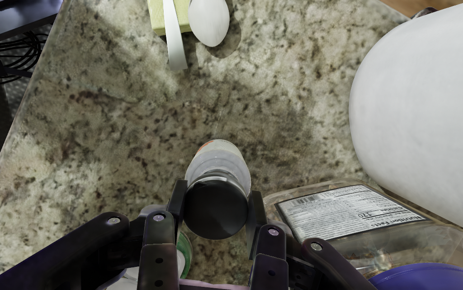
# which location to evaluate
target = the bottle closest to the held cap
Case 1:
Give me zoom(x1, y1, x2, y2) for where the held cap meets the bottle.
zoom(150, 160, 250, 260)
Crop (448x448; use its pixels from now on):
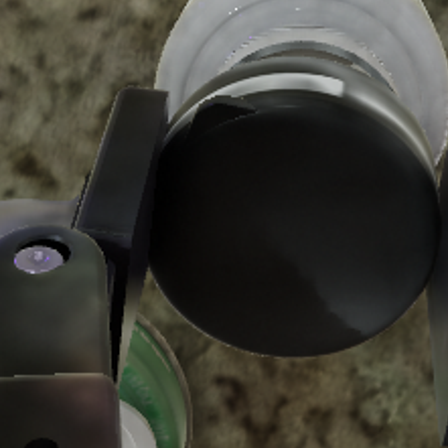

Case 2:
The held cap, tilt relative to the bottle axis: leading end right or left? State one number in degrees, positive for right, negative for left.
+2

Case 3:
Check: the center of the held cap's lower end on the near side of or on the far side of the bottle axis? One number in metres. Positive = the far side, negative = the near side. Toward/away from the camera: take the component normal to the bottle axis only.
+0.0035

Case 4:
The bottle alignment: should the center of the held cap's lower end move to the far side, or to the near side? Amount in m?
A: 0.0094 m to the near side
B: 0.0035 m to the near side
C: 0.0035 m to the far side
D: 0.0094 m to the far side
B

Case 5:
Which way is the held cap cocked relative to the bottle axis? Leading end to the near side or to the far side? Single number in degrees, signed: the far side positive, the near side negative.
-12

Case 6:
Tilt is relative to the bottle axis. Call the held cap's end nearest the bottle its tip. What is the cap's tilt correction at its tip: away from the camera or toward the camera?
The tip needs 12° away from the camera.
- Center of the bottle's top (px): (301, 146)
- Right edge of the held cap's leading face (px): (436, 189)
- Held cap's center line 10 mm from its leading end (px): (291, 221)
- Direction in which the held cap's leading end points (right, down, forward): [0.00, -0.33, 0.94]
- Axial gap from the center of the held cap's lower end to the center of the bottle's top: 0.0053 m
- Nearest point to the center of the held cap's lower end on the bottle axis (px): (301, 157)
